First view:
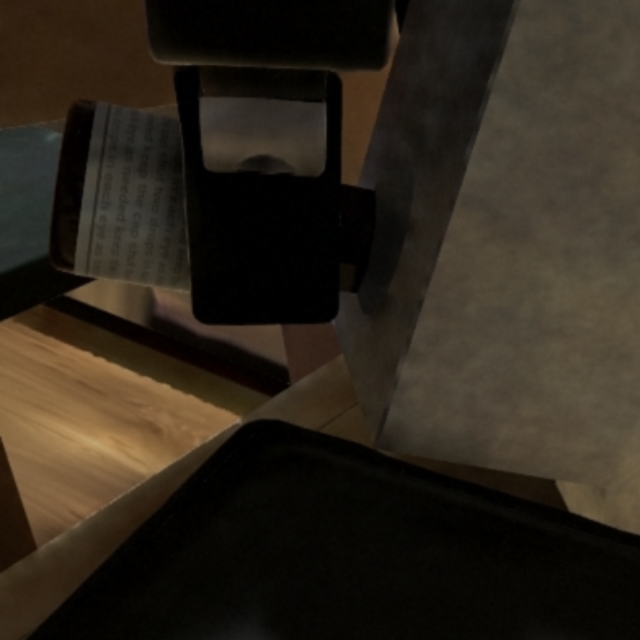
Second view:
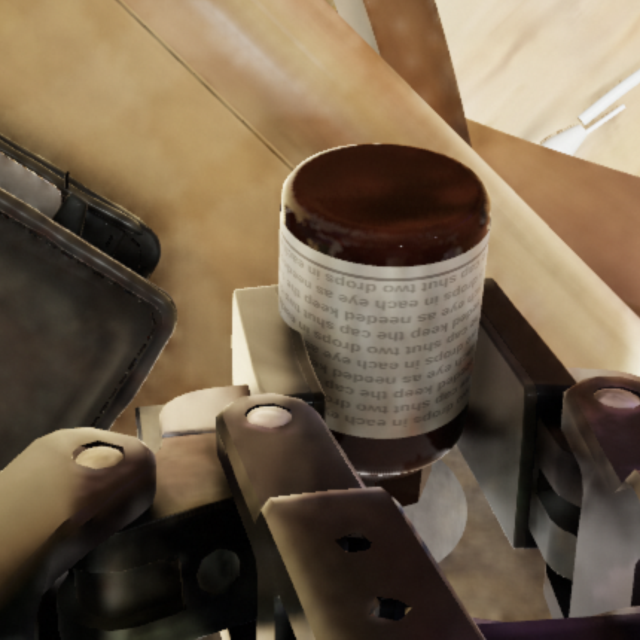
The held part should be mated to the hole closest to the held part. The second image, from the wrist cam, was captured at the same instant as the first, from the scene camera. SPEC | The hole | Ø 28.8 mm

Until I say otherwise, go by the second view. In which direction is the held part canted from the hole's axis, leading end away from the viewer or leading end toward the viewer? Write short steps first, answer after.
If it were straight, the held part would be seen about 45° from end-on
It's seen about 48° from end-on
Its rear end leans 48 - 45 = 3° away from the viewer, so its leading end points toward the viewer
Answer: toward

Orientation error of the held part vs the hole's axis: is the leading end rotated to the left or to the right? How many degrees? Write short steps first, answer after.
Leading end at (367, 470)
30 mm back along its center line: (378, 297)
If it were straight, that would be at (379, 305)
The difference has a component of 1.2 px to the left
At about 7.7 px/mm, that's 1.2 / 7.7 = 0.2 mm
Its rear end leans asin(0.2 / 30) = 0° that way
Answer: 0°

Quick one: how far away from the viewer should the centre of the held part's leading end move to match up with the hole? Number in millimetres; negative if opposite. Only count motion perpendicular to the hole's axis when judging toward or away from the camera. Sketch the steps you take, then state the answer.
The second view: leading end at (367, 470), hole at (364, 499)
The first view: leading end at (363, 240), hole at (383, 228)
Let g be the gap along the axis, d the offset away from the second view's camera, and s the offset to the right in the second view
s ≈ 0.1 mm
In the second view it looks 4.1 mm out along the axis: 0.69 g + 0.72 d = 4.1
In the first view it looks 2.9 mm out along the axis: 0.97 g + 0.13 d + 0.2 s = 2.9
Solving: g = 2.5 mm, d = 3.3 mm
Answer: -3.3
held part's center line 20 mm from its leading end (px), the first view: (240, 217)
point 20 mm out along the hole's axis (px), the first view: (262, 198)
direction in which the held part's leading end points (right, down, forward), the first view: [0.93, 0.13, 0.35]
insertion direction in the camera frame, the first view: [0.91, 0.17, 0.38]
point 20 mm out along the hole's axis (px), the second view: (372, 394)
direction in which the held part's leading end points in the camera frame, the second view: [0.02, 0.87, 0.50]
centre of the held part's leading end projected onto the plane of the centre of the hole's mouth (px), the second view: (366, 482)
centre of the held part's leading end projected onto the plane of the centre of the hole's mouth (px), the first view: (377, 244)

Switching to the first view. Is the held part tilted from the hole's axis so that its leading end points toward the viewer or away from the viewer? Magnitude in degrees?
1° toward

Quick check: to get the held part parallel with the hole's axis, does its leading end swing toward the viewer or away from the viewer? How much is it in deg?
1° away

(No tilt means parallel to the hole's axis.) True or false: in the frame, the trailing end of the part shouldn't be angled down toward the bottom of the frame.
True

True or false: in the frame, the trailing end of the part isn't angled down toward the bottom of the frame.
False
